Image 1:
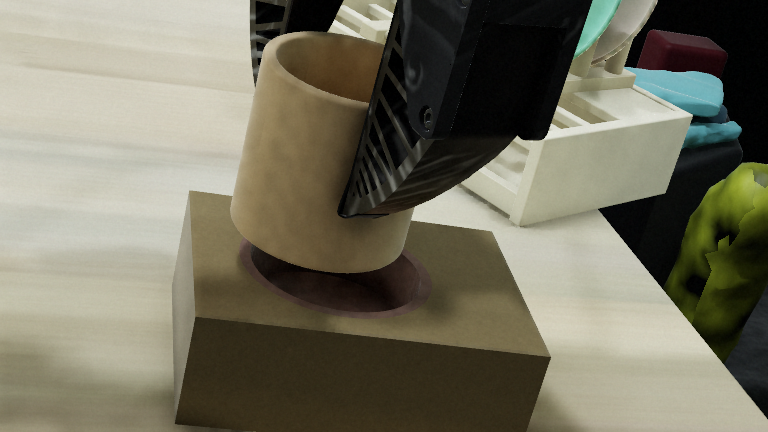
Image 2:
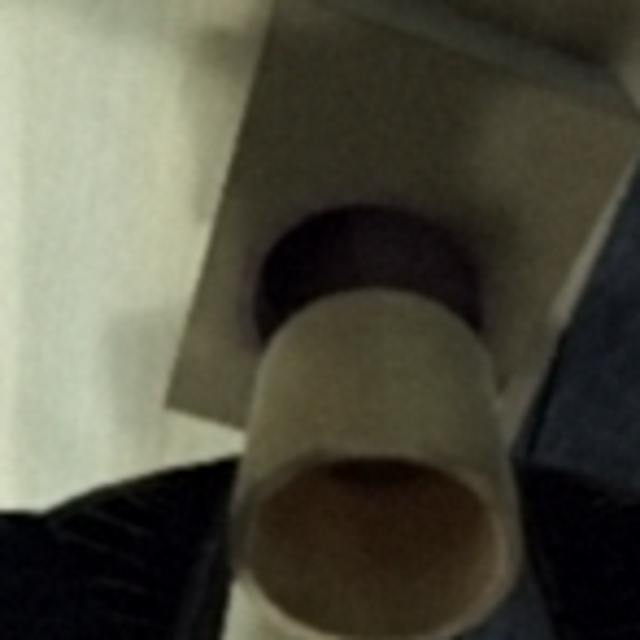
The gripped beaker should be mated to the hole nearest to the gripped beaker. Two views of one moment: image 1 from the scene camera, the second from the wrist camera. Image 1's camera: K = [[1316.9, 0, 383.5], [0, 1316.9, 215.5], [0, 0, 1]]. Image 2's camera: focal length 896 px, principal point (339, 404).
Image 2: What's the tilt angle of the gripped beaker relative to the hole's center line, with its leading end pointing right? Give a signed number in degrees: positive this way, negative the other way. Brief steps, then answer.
Leading end at (374, 392)
50 mm back along its center line: (374, 532)
If it were straight, that would be at (367, 532)
The difference has a component of 7.0 px right
At about 4.97 px/mm, that's 7.0 / 4.97 = 1.4 mm
Its back end leans asin(1.4 / 50) = 2° that way, so its leading end points left
Answer: -2
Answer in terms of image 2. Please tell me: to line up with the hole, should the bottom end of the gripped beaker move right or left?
Left
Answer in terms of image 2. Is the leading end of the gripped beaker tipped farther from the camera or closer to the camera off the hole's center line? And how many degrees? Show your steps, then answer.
Leading end at (374, 392)
50 mm back along its center line: (374, 532)
If it were straight, that would be at (367, 532)
The difference has a component of 0.4 px farther from the camera
At about 3.65 px/mm, that's 0.4 / 3.65 = 0.1 mm
Its back end leans asin(0.1 / 50) = 0° that way
Answer: 0°
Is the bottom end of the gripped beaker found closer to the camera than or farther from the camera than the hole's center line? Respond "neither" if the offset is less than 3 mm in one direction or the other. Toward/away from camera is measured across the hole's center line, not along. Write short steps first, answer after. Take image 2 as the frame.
Image 2: leading end at (374, 392), hole at (367, 313)
Image 1: leading end at (317, 226), hole at (336, 265)
Let g be the gap along the axis, d the offset away from image 2's camera, and s the offset to the right in image 2
s ≈ 3.3 mm
In image 2 it looks 19.1 mm out along the axis: 0.49 g + 0.87 d - 0.01 s = 19.1
In image 1 it looks 10.8 mm out along the axis: 0.88 g - 0.23 d - 0.4 s = 10.8
Solving: g = 17.0 mm, d = 12.4 mm
Answer: Farther
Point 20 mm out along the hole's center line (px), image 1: (348, 213)
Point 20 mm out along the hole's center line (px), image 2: (363, 355)
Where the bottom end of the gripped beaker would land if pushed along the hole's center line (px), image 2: (377, 355)
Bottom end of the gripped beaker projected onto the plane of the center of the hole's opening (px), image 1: (306, 271)
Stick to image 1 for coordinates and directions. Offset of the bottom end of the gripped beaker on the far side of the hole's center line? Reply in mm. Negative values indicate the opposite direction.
-9.0
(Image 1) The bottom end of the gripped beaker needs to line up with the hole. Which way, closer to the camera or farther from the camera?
Farther
